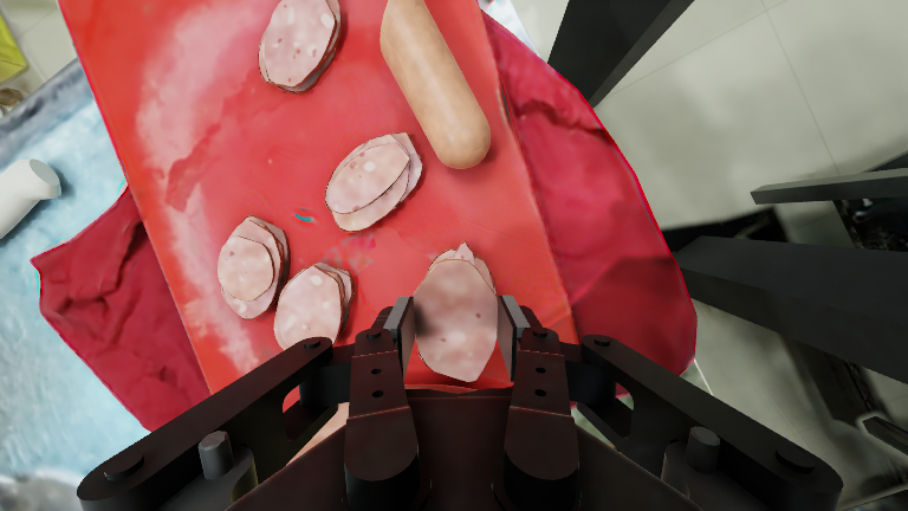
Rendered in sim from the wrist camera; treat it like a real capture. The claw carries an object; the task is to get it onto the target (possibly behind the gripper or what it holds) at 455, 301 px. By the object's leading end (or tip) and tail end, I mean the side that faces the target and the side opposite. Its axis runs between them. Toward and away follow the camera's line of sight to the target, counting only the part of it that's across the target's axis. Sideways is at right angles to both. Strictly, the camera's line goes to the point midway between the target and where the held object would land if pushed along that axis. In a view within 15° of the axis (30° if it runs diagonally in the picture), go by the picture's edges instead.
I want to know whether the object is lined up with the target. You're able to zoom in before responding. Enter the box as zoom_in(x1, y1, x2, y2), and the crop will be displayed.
zoom_in(350, 210, 600, 460)
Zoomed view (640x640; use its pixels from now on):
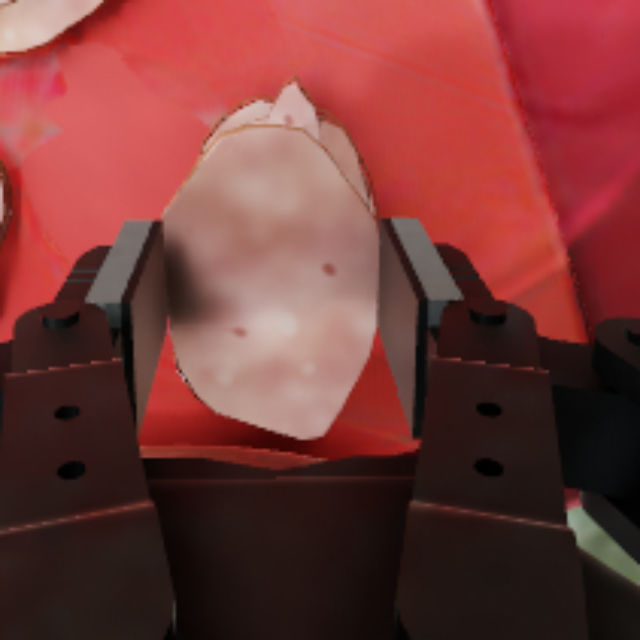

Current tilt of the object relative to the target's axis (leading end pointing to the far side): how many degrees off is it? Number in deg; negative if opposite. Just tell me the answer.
-6

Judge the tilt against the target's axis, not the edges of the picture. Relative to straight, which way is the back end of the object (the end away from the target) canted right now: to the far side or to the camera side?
Far side

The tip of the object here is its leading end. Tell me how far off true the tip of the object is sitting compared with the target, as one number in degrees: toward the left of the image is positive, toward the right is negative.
10°

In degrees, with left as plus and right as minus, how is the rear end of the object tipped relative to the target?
-10°

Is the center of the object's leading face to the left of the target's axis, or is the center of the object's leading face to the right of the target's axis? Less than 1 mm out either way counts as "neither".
right

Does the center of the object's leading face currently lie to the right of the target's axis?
yes

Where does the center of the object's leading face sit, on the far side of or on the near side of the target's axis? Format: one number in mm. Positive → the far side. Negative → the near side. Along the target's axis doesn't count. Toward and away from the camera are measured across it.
-2
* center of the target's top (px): (272,233)
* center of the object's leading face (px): (270,285)
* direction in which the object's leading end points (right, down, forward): [-0.01, -0.27, 0.96]
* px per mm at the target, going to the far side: 4.1
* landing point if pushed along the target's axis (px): (289,231)
